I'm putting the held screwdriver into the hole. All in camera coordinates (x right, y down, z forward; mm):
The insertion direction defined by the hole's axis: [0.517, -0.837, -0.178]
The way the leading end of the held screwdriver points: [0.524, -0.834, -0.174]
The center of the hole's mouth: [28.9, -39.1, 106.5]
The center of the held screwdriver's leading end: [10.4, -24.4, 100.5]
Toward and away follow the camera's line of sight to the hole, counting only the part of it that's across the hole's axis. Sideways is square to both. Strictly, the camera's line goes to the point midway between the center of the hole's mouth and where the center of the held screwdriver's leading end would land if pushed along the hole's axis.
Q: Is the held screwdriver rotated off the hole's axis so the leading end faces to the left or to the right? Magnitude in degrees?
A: 0°

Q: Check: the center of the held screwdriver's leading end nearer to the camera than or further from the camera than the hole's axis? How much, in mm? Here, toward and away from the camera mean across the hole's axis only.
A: 10 mm nearer

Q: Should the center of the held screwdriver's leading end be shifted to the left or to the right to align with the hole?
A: Right
